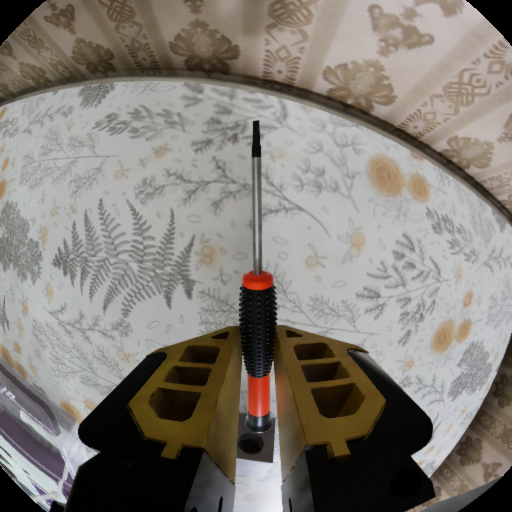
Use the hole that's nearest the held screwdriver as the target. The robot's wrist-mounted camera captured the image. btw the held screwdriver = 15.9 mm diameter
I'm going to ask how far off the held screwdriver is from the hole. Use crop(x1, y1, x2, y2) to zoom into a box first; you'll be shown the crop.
crop(200, 350, 320, 470)
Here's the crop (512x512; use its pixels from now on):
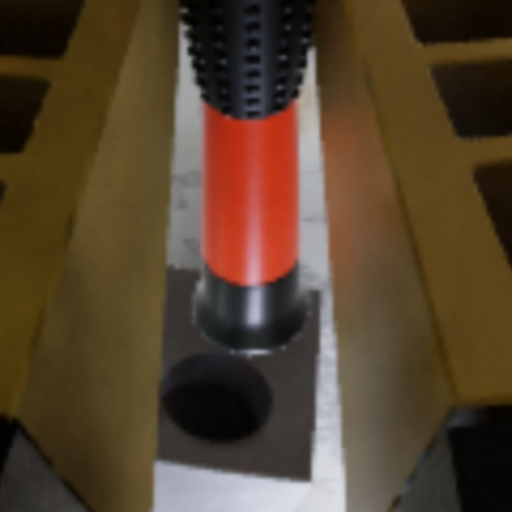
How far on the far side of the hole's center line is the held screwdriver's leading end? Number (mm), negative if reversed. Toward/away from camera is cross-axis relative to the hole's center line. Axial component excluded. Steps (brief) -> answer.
Leading end at (251, 310), hole at (217, 396)
Gap along the axis ≈ 26.4 mm
Pushed straight in, it lands at (219, 392)
Its miss has a component of 4.6 px away from the camera
Scale that way ≈ 5.21 px/mm
Offset = 4.6 / 5.21 = 0.9 mm
Answer: 0.9
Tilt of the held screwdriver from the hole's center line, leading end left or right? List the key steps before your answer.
Leading end at (251, 310)
50 mm back along its center line: (249, 73)
If it were straight, that would be at (339, 63)
The difference has a component of 80.6 px left
At about 9.63 px/mm, that's 80.6 / 9.63 = 8.4 mm
Its rear end leans asin(8.4 / 50) = 10° that way, so its leading end points right
Answer: Right
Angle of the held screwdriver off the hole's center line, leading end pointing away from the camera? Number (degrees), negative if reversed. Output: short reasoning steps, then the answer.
Leading end at (251, 310)
50 mm back along its center line: (249, 73)
If it were straight, that would be at (339, 63)
The difference has a component of 30.1 px toward the camera
At about 6.27 px/mm, that's 30.1 / 6.27 = 4.8 mm
Its rear end leans asin(4.8 / 50) = 6° that way, so its leading end points away from the camera
Answer: 6
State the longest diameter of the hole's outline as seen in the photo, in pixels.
113 px
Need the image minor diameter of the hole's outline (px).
89 px
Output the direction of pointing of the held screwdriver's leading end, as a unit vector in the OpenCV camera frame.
[0.01, 0.95, 0.31]
